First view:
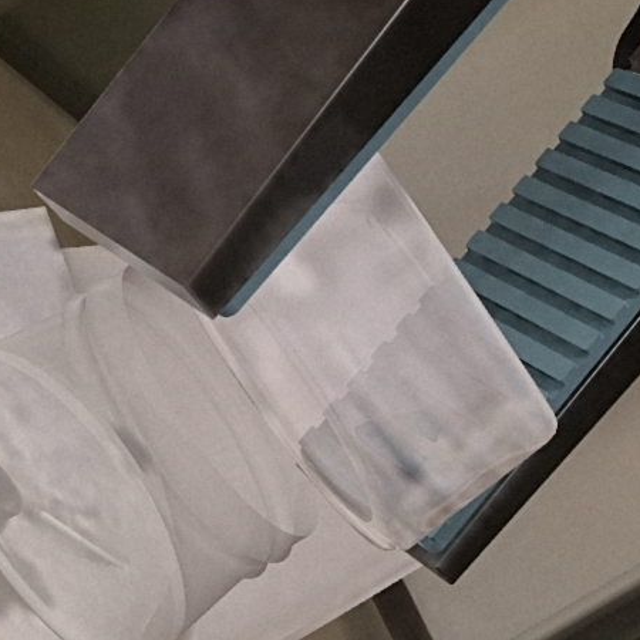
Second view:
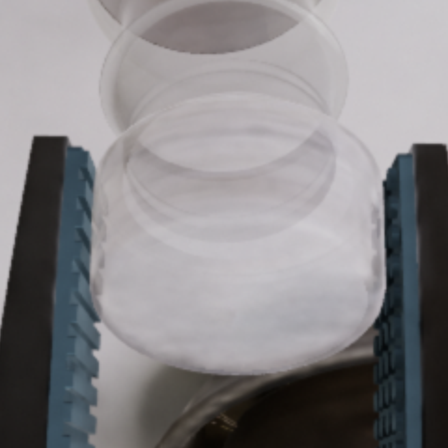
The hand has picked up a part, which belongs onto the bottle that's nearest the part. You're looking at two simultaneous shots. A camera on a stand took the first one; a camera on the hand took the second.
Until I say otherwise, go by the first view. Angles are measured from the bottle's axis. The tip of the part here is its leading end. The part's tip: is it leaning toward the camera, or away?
toward

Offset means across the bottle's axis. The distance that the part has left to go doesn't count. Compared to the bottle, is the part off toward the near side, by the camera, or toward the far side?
Toward the near side, 1.5 mm.

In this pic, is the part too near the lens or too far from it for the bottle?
Too near

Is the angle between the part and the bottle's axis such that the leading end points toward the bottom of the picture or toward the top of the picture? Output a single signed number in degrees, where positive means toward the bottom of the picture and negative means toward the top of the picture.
1

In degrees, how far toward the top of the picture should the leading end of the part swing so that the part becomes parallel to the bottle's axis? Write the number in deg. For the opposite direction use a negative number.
1
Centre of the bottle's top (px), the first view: [200, 414]
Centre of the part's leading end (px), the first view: [273, 375]
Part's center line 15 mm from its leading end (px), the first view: [401, 287]
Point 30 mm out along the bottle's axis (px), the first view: [452, 245]
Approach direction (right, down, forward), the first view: [-0.81, 0.53, 0.23]
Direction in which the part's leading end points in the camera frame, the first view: [-0.82, 0.56, 0.13]
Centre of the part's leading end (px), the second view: [237, 192]
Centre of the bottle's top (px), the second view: [230, 159]
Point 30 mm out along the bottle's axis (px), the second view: [244, 314]
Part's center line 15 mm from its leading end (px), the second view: [237, 276]
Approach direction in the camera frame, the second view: [-0.06, -0.71, 0.70]
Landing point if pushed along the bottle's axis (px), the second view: [234, 151]
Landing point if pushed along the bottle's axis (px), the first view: [200, 423]
